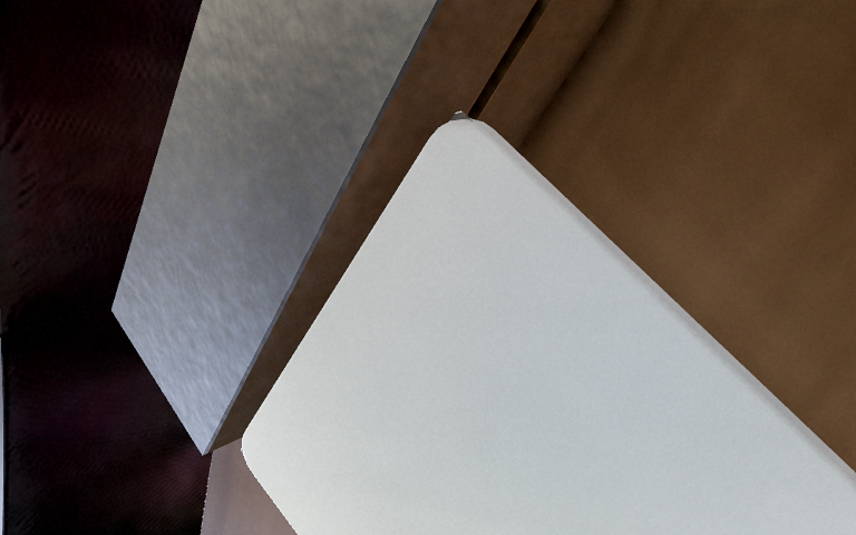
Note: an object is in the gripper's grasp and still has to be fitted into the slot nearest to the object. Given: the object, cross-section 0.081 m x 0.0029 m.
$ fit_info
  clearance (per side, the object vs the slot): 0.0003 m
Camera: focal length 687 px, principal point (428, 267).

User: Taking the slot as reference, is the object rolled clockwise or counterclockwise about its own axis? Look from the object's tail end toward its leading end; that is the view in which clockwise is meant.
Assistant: Clockwise
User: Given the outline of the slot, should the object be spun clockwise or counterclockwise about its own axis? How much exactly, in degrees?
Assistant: 3° counterclockwise
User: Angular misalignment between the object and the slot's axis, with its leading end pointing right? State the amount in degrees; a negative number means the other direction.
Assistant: -2
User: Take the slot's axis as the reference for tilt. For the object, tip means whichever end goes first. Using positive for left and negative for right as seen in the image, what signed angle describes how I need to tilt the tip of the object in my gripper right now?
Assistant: -2°
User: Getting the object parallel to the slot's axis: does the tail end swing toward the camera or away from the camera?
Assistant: Toward
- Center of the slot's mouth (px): (446, 158)
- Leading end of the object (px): (325, 307)
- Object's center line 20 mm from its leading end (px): (407, 404)
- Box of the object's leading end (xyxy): [238, 118, 451, 439]
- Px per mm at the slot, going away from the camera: 2.7
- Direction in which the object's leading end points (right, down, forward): [-0.65, -0.70, 0.28]
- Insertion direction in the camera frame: [-0.62, -0.71, 0.34]
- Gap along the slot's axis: 9 mm
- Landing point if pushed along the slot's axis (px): (295, 269)
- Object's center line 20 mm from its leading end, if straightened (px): (402, 406)
